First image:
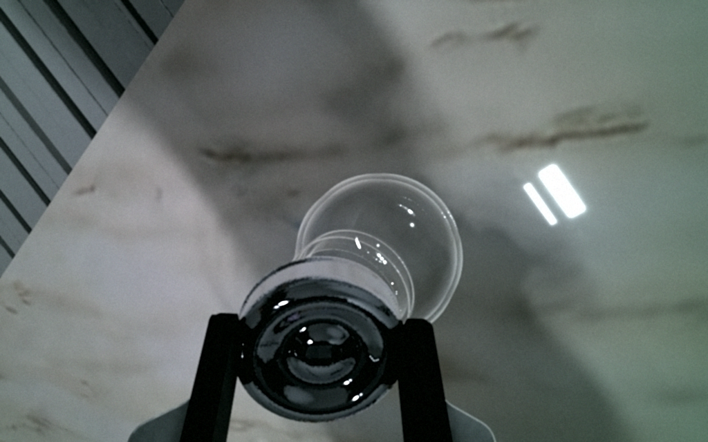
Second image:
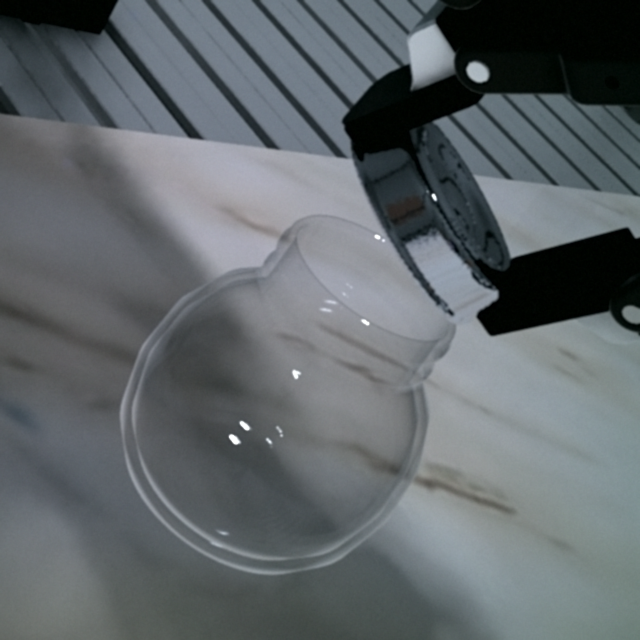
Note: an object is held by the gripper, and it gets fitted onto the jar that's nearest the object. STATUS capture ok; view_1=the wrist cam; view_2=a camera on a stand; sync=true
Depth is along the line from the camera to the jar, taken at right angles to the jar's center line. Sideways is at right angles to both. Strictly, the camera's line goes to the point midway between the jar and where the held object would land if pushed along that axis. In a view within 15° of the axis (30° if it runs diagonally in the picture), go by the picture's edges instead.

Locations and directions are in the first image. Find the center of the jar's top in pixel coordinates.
(339, 305)
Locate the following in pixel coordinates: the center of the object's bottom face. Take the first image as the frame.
(321, 329)
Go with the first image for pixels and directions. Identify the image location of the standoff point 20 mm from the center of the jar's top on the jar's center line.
(316, 336)
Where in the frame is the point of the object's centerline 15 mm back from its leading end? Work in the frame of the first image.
(321, 360)
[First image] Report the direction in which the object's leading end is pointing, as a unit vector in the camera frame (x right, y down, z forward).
[-0.10, -0.33, 0.94]
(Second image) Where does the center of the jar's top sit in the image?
(375, 277)
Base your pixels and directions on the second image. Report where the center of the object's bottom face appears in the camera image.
(410, 227)
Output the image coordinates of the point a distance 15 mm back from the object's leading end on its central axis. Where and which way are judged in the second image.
(465, 195)
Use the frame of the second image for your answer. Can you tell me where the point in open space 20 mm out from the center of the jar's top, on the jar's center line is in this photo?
(421, 214)
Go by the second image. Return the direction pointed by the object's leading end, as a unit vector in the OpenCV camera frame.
[-0.83, 0.46, 0.32]
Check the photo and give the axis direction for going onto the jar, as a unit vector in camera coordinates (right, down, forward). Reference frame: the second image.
[-0.51, 0.73, 0.46]
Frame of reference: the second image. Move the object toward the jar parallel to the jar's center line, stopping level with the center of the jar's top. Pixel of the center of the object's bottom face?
(375, 277)
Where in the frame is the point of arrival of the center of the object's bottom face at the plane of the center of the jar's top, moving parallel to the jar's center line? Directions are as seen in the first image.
(339, 305)
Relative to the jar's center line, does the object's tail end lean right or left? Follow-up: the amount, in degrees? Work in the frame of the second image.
Right, 24°
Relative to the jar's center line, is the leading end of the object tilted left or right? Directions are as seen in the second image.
Left
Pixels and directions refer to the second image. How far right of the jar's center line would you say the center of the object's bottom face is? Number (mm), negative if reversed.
-0.2
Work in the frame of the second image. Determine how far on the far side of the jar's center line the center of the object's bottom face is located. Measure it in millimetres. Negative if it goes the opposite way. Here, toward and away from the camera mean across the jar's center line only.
-0.1
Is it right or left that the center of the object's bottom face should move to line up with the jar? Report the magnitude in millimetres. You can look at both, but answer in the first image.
Right, 0.2 mm
